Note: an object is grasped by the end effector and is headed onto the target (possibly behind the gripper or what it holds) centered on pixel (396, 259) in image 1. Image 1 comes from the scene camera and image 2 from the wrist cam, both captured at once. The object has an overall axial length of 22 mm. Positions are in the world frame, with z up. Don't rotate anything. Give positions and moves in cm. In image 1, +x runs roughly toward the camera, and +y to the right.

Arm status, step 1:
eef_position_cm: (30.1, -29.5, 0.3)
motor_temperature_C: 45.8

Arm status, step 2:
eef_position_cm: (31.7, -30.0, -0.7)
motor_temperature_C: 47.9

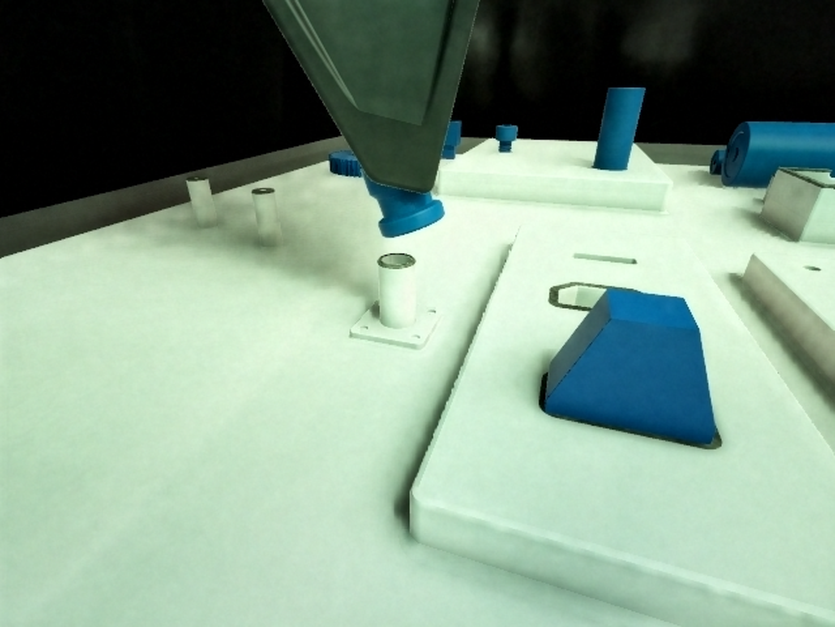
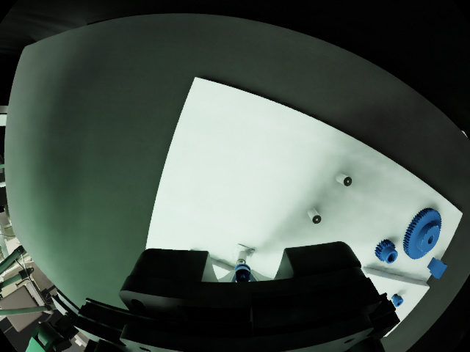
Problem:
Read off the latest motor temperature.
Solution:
47.9 C
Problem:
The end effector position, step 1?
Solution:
(30.1, -29.5, 0.3)
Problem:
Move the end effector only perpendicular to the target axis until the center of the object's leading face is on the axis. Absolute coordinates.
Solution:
(31.9, -30.4, -0.7)
